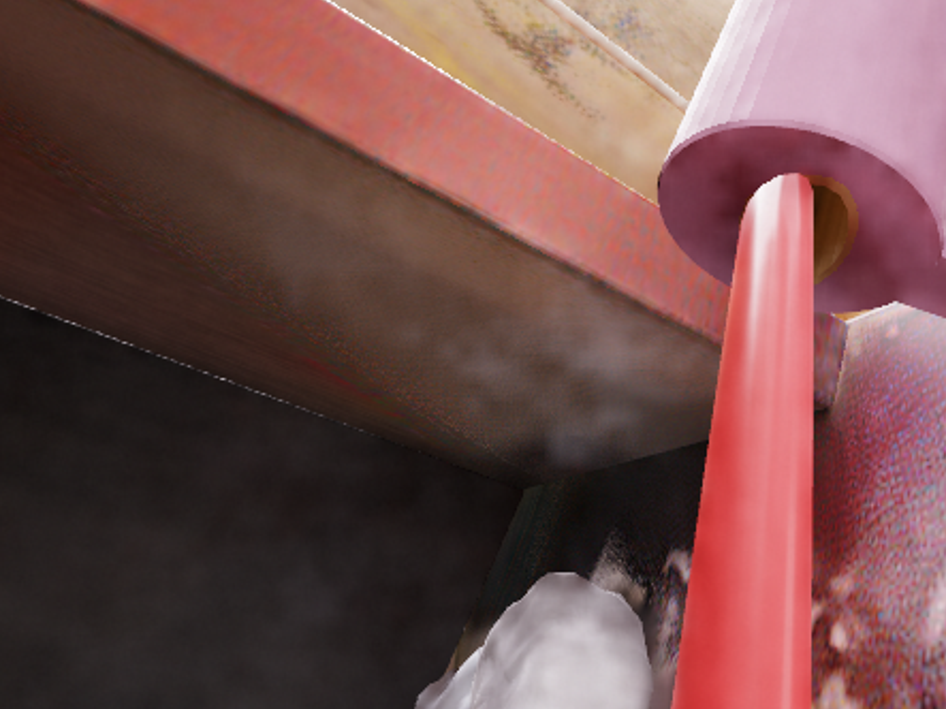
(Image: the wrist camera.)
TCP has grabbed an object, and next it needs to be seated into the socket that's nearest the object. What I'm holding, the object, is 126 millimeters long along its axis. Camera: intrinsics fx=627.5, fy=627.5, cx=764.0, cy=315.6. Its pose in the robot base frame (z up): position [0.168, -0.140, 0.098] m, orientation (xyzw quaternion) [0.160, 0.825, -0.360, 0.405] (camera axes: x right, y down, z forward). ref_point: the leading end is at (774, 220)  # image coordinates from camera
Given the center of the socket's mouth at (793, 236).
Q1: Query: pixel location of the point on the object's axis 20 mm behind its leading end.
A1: (763, 381)
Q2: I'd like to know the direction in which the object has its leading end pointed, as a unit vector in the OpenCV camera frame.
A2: [0.06, -0.77, 0.63]
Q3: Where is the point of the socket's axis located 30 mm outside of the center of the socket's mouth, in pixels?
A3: (723, 485)
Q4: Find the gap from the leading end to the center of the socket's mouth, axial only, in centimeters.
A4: 0.40
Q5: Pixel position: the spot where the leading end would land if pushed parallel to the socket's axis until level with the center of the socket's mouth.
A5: (783, 191)
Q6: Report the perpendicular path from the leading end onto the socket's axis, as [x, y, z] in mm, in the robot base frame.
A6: [4.8, -1.8, -5.5]
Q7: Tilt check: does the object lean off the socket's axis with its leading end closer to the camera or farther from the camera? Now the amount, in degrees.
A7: 11 deg farther
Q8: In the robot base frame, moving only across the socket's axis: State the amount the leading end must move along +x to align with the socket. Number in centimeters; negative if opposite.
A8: 0.48
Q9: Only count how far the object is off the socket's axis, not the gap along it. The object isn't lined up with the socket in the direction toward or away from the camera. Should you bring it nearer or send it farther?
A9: Farther
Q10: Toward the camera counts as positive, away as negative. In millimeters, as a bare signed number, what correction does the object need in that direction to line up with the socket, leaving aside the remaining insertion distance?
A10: -7.1
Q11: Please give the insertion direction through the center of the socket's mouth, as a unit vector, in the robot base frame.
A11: [-0.35, -0.94, 0.00]
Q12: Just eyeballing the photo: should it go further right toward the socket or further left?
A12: It should go further right.
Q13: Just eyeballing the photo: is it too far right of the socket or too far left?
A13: It's too far left.
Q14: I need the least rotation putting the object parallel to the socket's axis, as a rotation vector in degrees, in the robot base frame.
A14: [3, -1, -14]
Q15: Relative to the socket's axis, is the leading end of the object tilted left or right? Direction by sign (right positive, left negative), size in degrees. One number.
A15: -9
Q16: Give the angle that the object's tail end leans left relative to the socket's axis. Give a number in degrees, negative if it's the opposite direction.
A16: -9
